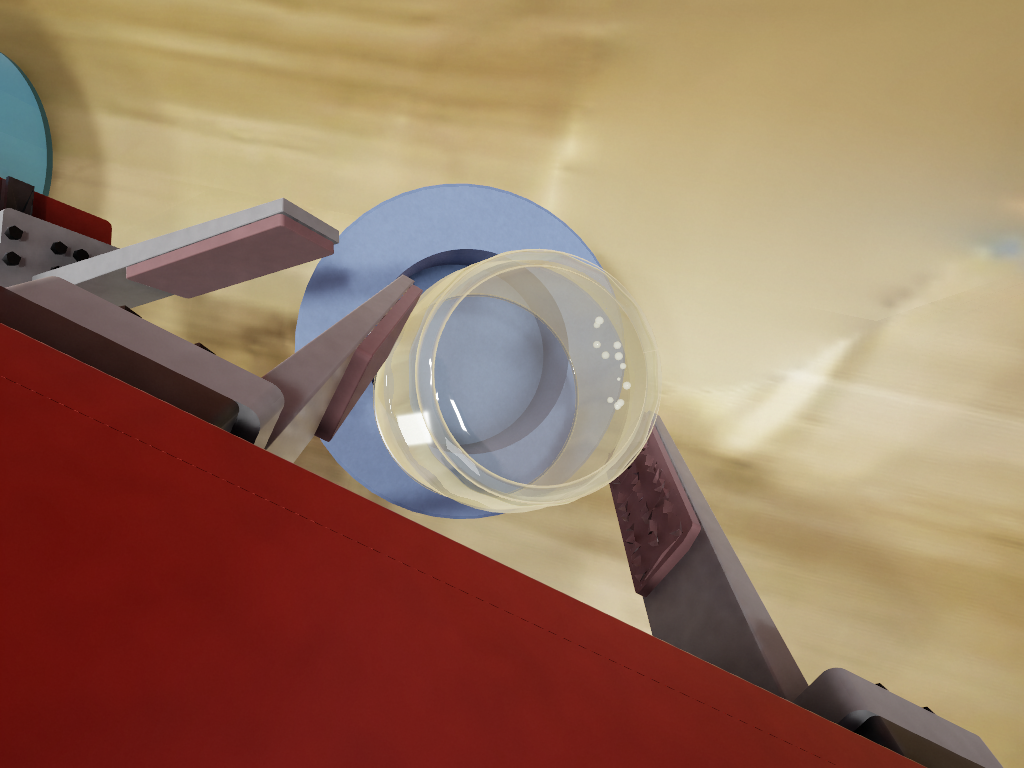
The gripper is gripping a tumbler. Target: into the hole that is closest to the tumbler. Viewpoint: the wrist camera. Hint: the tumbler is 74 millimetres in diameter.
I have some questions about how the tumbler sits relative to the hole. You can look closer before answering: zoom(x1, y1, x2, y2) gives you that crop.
zoom(240, 160, 690, 610)
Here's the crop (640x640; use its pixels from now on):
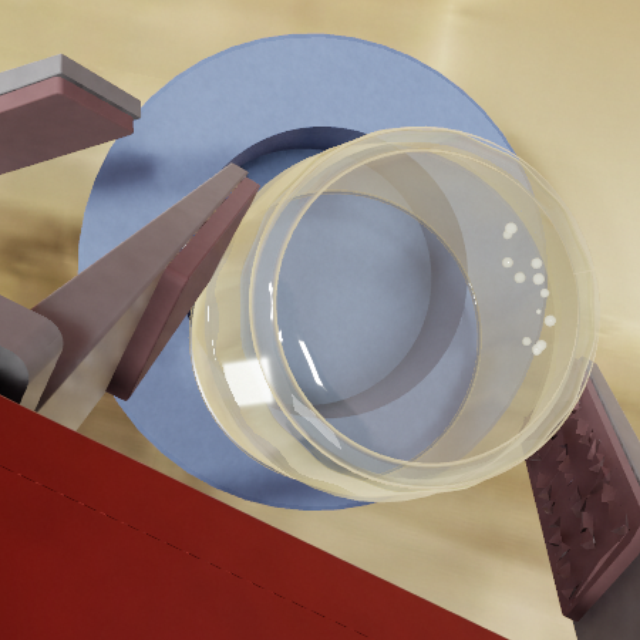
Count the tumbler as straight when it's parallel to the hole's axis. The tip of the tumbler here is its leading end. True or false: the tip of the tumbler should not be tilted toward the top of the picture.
False
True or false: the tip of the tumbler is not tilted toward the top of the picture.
True
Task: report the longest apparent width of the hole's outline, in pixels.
292 px
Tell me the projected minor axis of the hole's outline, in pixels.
285 px
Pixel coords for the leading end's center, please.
[340, 335]
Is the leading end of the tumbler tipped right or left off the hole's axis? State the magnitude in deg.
Right, 2°
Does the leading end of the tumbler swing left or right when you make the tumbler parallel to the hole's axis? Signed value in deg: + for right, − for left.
-2
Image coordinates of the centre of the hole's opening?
[330, 272]
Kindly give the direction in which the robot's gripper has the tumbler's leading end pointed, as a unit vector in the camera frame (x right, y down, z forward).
[-0.23, 0.08, 0.97]
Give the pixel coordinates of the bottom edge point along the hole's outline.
[330, 418]
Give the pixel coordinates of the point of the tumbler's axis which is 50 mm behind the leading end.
[385, 320]
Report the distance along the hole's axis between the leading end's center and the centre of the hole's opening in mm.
Unclear from nearly end-on: about 0 to 20 mm. A side view would help.
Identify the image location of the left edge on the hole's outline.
[180, 271]
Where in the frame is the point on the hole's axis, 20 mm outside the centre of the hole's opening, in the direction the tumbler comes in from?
[347, 269]
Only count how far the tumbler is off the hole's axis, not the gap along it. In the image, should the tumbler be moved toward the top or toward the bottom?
Top
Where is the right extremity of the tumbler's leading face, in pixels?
[481, 334]
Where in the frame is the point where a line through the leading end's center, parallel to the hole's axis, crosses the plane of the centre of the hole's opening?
[332, 334]
